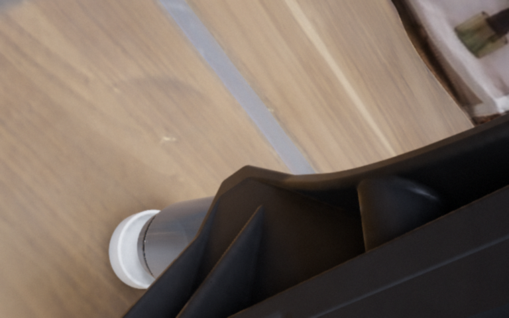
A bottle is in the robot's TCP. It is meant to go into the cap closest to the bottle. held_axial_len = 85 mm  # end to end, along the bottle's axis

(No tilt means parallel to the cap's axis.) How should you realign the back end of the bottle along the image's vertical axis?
Tilt it up

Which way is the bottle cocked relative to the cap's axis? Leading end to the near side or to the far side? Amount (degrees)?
4 degrees to the far side

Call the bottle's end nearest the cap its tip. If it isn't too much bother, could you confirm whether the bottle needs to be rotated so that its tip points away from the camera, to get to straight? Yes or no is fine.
No

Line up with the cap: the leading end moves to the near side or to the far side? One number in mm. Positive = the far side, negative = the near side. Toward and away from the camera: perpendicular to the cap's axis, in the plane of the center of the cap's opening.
-0.3
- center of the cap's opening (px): (155, 248)
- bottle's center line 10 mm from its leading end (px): (180, 245)
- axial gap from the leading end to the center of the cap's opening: 13.2 mm
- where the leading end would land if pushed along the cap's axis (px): (156, 247)
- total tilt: 6 degrees
